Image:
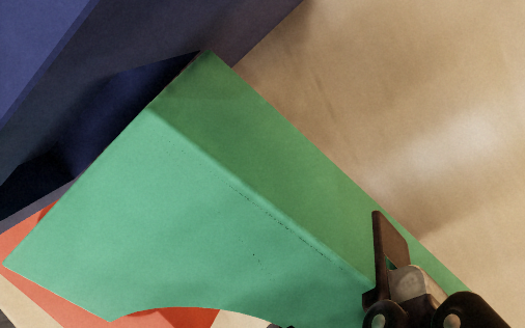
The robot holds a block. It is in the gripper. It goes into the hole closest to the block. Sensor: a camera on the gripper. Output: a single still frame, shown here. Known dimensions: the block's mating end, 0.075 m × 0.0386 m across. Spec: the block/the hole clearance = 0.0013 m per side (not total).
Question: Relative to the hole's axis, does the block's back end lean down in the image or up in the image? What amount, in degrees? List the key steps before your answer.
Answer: Leading end at (105, 151)
50 mm back along its center line: (238, 243)
If it were straight, that would be at (224, 271)
The difference has a component of 30.9 px up in the image
At about 3.43 px/mm, that's 30.9 / 3.43 = 9.0 mm
Its back end leans asin(9.0 / 50) = 10° that way, so its leading end points down in the image
So: 10° up
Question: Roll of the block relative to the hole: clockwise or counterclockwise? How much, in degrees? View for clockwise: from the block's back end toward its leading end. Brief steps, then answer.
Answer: Across its leading end, its midline runs from (57, 197) to (139, 118)
Matched to the hole, that would run from (57, 197) to (139, 118)
So it's rolled about 0°
So: 0°
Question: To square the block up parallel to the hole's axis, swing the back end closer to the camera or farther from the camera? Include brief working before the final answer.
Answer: If it were straight, the block would be seen about 81° from end-on
It's seen about 89° from end-on
Its back end leans 89 - 81 = 8° farther from the camera, so its leading end points closer to the camera
So: Closer
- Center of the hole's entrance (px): (80, 145)
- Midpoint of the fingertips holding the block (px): (350, 243)
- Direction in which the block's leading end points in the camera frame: [-0.67, -0.65, -0.35]
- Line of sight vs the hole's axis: 78°
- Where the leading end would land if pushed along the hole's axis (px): (90, 136)
